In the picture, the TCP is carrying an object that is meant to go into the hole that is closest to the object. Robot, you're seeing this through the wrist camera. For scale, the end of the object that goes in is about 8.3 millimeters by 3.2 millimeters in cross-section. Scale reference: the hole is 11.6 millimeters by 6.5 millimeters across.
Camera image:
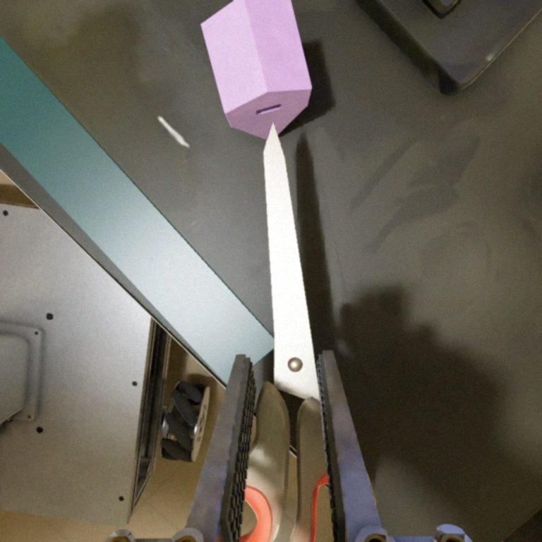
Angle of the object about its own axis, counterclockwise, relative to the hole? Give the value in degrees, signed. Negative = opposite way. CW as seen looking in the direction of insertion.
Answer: +3
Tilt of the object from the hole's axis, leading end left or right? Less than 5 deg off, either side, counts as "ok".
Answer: Right
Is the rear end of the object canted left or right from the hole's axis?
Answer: Left
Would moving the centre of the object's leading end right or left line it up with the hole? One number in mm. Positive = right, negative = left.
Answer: -0.6
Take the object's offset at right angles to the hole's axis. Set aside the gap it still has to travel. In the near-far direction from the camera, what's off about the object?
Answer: It's too near the camera.
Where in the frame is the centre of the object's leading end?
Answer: [273, 121]
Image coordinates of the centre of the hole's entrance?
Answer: [268, 109]
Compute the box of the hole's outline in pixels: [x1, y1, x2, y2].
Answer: [255, 103, 281, 115]
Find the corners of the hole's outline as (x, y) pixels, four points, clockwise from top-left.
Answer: [255, 110], [281, 103], [281, 108], [256, 115]
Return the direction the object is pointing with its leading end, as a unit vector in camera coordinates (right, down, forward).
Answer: [-0.03, -0.99, -0.11]
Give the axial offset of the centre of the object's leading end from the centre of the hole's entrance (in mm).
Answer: 5.9 mm
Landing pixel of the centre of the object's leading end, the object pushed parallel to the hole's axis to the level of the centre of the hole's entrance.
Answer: [269, 107]
